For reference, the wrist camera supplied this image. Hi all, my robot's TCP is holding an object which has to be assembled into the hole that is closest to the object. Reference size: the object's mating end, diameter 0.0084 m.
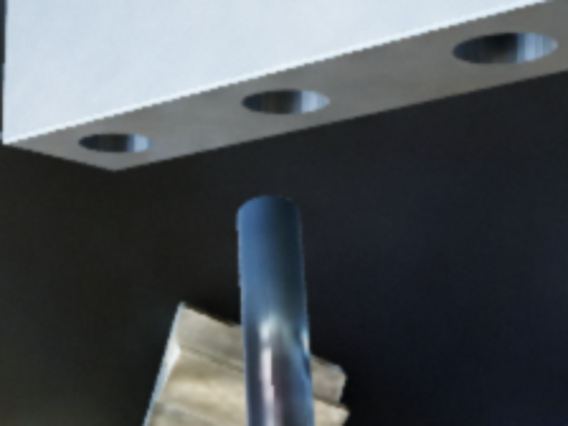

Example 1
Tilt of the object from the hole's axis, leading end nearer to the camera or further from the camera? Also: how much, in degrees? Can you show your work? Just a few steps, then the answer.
If it were straight, the object would be seen about 78° from end-on
It's seen about 54° from end-on
Its tail end leans 78 - 54 = 24° nearer to the camera, so its leading end points further from the camera
=> 24° further

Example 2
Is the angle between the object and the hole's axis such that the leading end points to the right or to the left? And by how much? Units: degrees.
3° left

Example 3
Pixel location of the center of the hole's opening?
(285, 102)

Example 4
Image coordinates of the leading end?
(268, 212)

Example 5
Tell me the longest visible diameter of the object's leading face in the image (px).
62

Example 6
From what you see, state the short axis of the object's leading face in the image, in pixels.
36

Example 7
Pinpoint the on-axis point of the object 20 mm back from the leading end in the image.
(275, 336)

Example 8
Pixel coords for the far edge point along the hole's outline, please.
(284, 114)

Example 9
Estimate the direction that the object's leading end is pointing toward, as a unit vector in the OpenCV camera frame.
[0.05, -0.85, 0.53]

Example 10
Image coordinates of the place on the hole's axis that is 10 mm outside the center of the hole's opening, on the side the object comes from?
(284, 172)

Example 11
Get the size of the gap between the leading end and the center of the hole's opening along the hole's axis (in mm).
16.0

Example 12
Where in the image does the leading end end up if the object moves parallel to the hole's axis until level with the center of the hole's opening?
(269, 99)

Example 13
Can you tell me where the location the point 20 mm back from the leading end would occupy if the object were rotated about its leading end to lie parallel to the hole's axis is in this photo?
(266, 357)

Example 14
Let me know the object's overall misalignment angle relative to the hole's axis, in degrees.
25

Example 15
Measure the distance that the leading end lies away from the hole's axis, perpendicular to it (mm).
2.7
